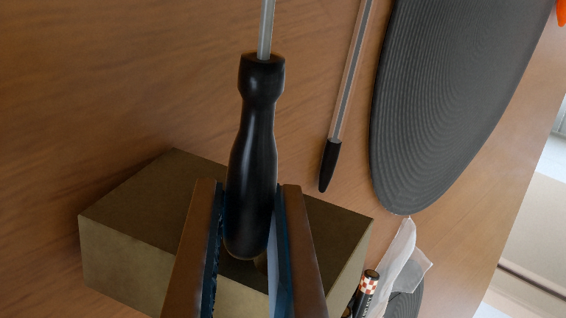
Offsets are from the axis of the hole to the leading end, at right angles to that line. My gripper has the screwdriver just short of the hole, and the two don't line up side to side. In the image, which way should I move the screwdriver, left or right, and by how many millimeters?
Right, 11 mm

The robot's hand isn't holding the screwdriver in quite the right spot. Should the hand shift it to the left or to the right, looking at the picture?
It should shift it to the right.
